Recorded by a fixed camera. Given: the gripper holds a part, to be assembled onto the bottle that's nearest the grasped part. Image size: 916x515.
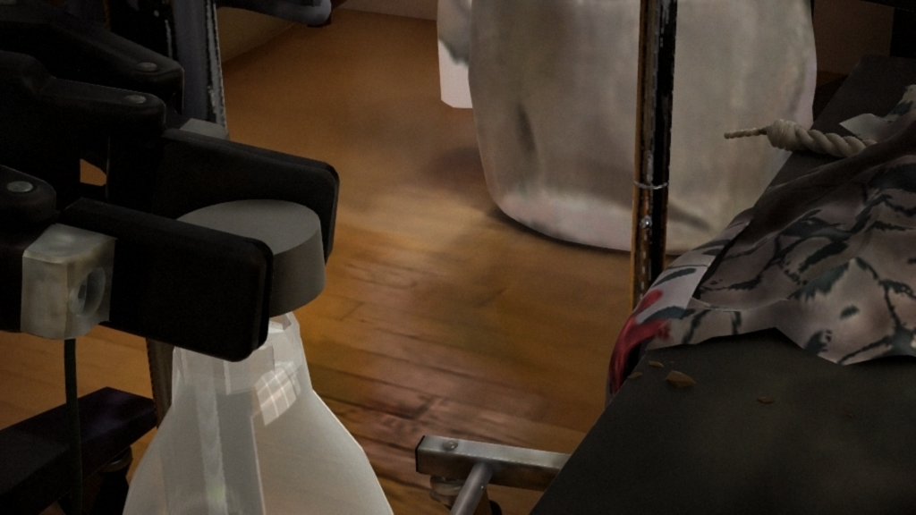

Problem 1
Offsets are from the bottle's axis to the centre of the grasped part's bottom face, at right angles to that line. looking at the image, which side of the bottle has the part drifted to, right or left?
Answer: right

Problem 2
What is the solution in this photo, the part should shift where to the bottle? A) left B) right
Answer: A

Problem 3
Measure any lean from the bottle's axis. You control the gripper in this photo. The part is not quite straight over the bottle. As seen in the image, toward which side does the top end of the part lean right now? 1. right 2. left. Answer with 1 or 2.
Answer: 2

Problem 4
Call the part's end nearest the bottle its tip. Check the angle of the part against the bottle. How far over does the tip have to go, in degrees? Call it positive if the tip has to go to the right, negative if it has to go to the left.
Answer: -2°

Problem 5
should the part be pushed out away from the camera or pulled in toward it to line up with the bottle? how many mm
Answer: pushed out away from the camera, 2.7 mm
